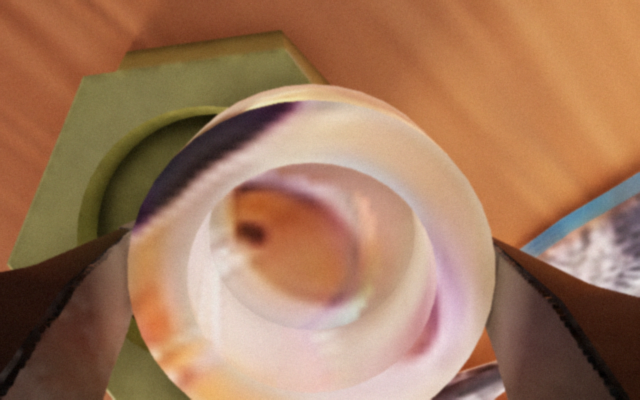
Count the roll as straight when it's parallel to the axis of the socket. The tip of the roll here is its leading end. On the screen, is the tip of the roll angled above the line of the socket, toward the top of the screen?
Yes
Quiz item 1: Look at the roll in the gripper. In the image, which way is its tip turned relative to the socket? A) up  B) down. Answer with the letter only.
A
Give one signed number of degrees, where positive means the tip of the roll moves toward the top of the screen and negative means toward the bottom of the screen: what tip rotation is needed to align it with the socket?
-16.6
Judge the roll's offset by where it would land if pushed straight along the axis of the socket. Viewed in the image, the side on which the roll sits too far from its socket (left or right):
Right
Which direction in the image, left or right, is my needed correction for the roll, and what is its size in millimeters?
Left, 20.3 mm
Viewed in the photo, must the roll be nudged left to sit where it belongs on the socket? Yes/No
Yes
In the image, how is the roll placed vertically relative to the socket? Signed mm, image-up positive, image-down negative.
+1.0 mm
